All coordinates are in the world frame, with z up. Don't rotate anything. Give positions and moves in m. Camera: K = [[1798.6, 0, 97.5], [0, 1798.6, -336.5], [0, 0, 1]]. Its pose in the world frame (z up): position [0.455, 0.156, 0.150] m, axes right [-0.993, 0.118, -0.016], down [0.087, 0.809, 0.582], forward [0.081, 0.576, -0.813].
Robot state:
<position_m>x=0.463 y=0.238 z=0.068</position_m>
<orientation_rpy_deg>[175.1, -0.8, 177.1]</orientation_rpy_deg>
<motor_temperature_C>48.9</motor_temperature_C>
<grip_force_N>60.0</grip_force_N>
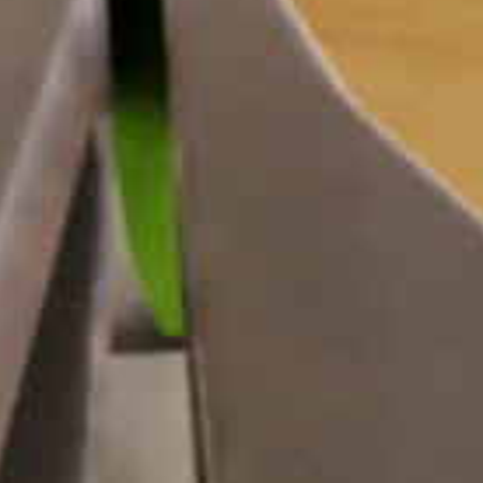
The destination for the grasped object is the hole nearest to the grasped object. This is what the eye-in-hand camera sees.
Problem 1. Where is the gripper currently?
x=0.463 y=0.238 z=0.068
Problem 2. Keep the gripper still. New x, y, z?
x=0.463 y=0.238 z=0.068
